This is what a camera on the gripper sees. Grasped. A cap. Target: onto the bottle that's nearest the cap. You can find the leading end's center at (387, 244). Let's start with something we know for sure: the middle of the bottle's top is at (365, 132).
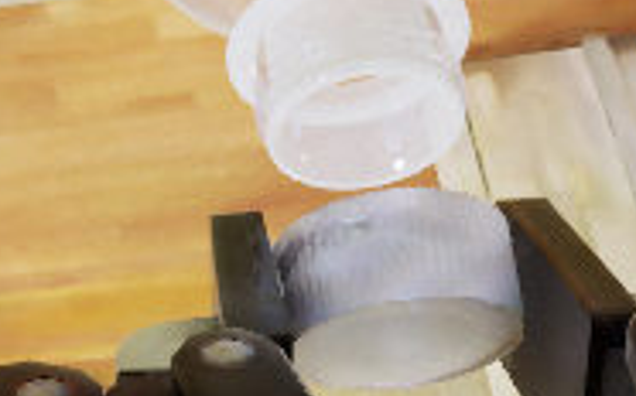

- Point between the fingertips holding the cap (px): (376, 271)
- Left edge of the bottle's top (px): (267, 153)
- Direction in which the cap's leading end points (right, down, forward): [-0.07, -0.86, 0.50]
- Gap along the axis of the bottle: 9.3 mm
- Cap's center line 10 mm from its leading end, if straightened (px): (401, 311)
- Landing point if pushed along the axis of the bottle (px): (375, 185)
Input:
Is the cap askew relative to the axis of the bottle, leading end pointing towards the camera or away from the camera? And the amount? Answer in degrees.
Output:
5° towards
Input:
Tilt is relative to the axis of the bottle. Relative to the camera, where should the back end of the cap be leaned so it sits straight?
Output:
Toward the camera
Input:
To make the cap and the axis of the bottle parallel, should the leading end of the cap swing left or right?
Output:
Left
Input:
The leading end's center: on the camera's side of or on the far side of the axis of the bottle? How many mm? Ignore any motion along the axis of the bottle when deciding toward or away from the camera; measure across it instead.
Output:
12.0 mm to the far side
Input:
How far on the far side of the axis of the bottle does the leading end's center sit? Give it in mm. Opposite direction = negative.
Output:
12.0
